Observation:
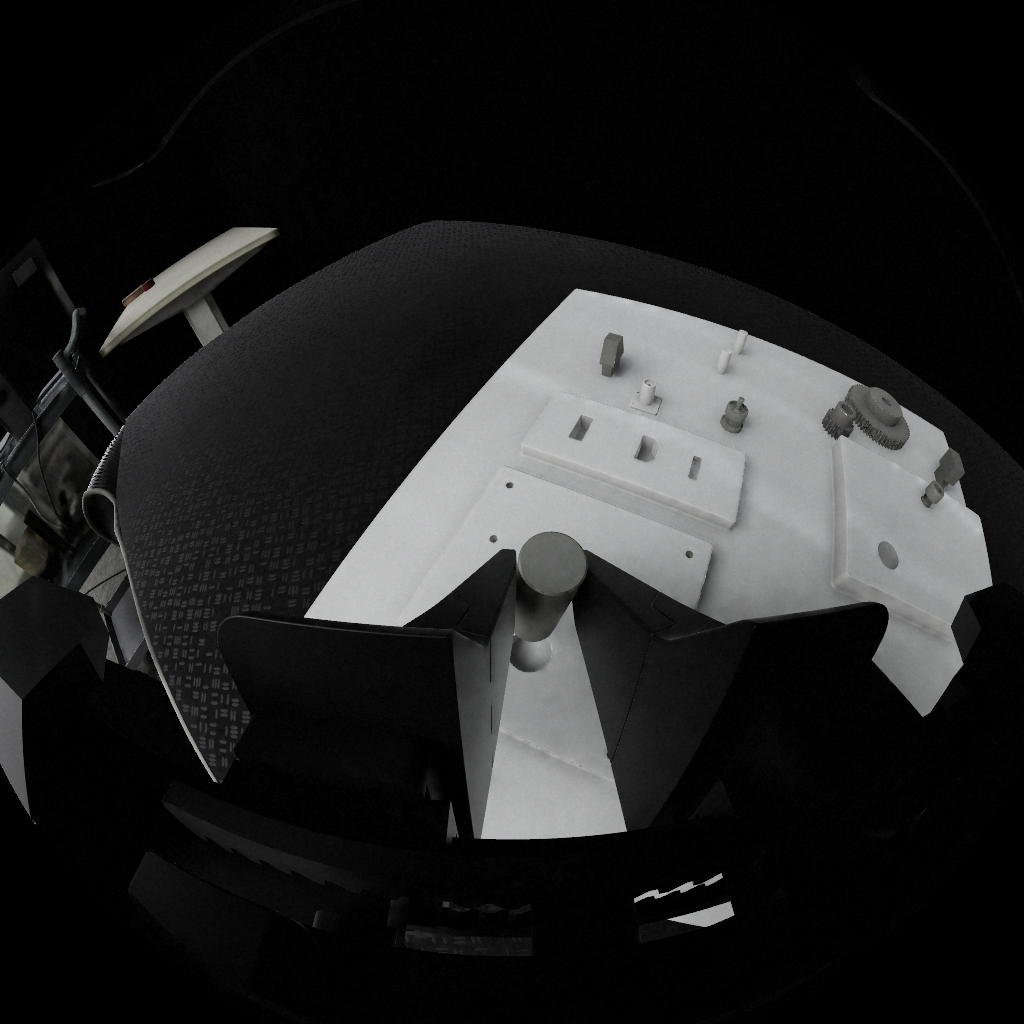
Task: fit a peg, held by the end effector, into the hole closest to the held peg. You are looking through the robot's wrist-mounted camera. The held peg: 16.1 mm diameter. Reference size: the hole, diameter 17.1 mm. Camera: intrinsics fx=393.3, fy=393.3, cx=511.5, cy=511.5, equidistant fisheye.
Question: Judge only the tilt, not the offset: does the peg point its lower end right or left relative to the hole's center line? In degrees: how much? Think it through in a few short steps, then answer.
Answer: Lower end at (532, 619)
30 mm back along its center line: (543, 590)
If it were straight, that would be at (528, 586)
The difference has a component of 14.9 px right
At about 3.67 px/mm, that's 14.9 / 3.67 = 4.1 mm
Its rear end leans asin(4.1 / 30) = 8° that way, so its lower end points left
So: Left, 8 deg

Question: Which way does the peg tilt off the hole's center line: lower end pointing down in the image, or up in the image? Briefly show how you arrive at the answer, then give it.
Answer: Lower end at (532, 619)
30 mm back along its center line: (543, 590)
If it were straight, that would be at (528, 586)
The difference has a component of 4.5 px down in the image
At about 3.38 px/mm, that's 4.5 / 3.38 = 1.3 mm
Its rear end leans asin(1.3 / 30) = 2° that way, so its lower end points up in the image
So: Up

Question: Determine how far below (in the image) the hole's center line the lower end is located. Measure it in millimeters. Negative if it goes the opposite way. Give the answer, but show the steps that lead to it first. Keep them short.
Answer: Lower end at (532, 619), hole at (529, 650)
Gap along the axis ≈ 21.1 mm
Pushed straight in, it lands at (534, 635)
Its miss has a component of 14.6 px up in the image
Scale that way ≈ 2.45 px/mm
Offset = 14.6 / 2.45 = 6.0 mm
So: -6.0

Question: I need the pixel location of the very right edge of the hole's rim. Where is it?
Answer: (552, 649)

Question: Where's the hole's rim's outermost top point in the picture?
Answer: (529, 629)

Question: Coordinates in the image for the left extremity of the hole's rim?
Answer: (507, 651)

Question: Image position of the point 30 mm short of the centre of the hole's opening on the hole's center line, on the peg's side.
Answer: (525, 629)

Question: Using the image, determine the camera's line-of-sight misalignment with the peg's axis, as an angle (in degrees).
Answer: 16 deg
